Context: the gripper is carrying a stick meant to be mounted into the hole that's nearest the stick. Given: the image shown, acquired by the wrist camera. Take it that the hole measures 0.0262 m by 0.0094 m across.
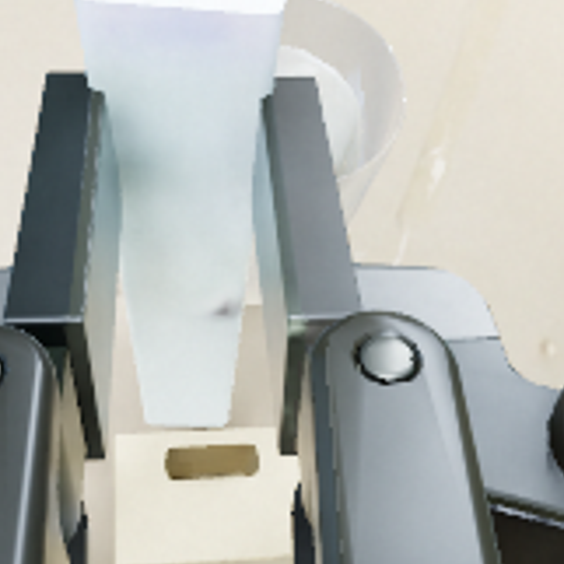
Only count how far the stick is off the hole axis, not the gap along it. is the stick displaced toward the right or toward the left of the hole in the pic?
toward the left

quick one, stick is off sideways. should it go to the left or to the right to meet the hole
to the right

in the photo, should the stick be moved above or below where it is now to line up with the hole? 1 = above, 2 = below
2
